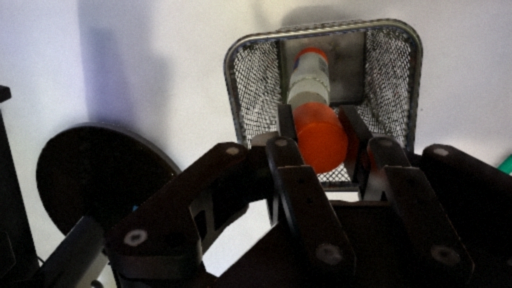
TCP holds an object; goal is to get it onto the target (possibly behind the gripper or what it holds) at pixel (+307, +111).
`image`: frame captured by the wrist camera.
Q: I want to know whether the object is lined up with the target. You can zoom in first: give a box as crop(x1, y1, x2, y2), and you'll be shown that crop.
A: crop(250, 70, 360, 180)
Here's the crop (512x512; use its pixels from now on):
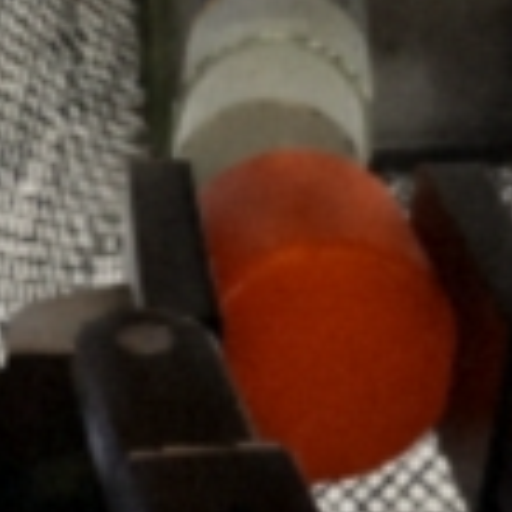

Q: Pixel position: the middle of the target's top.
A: [267, 190]

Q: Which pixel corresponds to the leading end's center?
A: [287, 264]

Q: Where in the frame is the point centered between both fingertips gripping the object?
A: [290, 245]

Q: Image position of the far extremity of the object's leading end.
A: [281, 372]

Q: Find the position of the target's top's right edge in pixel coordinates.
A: [367, 194]

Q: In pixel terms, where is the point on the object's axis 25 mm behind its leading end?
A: [324, 370]

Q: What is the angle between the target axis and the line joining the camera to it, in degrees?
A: 23°

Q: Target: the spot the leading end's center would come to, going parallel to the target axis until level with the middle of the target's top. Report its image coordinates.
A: [290, 197]

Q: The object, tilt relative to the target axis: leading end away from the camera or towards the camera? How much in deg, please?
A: Away, 2°

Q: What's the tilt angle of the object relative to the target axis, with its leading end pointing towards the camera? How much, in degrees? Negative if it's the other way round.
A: -2

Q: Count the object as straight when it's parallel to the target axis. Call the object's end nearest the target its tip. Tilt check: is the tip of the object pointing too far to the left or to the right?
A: left
